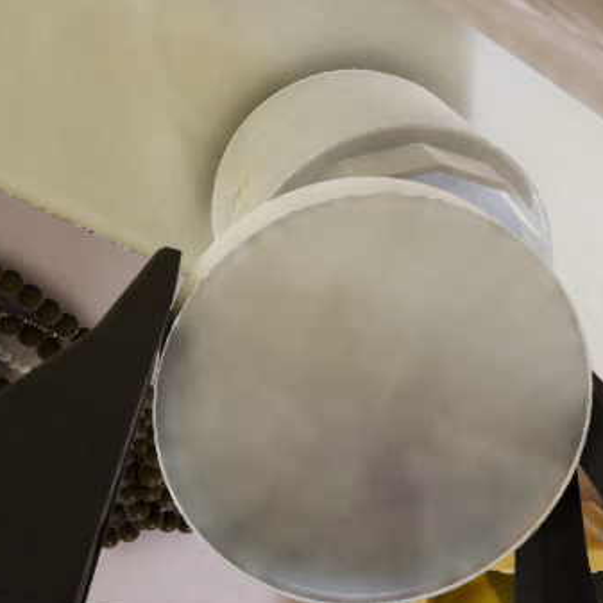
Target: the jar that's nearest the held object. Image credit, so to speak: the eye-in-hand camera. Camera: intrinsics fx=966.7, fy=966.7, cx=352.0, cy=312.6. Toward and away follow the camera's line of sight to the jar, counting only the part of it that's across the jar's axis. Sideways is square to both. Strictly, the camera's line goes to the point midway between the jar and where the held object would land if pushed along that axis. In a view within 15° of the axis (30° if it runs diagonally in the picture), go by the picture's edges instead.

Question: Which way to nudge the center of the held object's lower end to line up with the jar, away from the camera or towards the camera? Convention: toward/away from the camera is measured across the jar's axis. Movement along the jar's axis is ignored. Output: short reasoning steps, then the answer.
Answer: Leading end at [362, 377], jar at [415, 310]
Gap along the axis ≈ 24.7 mm
Pushed straight on, it lands at [325, 303]
Its miss has a component of 51.9 px towards the camera
Scale that way ≈ 4.72 px/mm
Offset = 51.9 / 4.72 = 11.0 mm
=> away
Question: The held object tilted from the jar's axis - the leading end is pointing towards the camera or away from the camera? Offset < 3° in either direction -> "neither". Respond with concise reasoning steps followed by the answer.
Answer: Leading end at [362, 377]
10 mm back along its center line: [373, 400]
If it were straight, that would be at [380, 413]
The difference has a component of 13.8 px towards the camera
At about 5.49 px/mm, that's 13.8 / 5.49 = 2.5 mm
Its tail end leans asin(2.5 / 10) = 14° that way, so its leading end points away from the camera
=> away
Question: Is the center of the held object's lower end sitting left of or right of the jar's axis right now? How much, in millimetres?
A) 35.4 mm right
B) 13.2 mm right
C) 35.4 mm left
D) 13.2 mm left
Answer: D
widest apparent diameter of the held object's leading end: 402 px
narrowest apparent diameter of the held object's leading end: 375 px
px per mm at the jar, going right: 5.5
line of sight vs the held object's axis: 21°
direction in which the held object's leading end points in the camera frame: [-0.15, -0.26, 0.95]
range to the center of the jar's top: 17.6 cm
